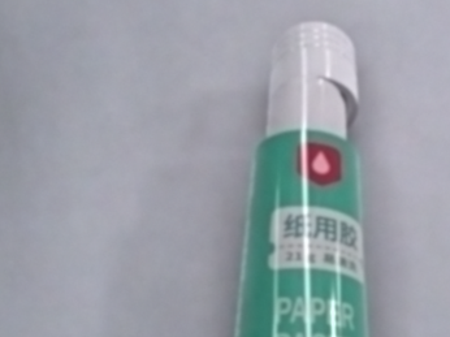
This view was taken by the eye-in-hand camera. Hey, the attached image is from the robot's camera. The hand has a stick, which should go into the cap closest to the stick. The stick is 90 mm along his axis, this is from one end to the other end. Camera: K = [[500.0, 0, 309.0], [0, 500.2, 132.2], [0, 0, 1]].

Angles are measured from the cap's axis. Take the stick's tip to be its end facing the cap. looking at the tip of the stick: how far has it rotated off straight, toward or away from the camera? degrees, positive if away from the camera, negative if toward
-6°
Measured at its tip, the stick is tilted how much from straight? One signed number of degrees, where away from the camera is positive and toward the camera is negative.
-6°
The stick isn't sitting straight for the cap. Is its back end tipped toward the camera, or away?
Away
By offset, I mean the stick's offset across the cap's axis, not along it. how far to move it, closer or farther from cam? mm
farther, 9.0 mm
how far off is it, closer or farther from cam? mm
closer, 9.0 mm
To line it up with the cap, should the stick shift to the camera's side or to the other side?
the other side
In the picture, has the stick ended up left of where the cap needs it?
Yes
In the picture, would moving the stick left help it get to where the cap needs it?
No
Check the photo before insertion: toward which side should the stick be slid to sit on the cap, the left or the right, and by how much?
The right, 1.7 mm
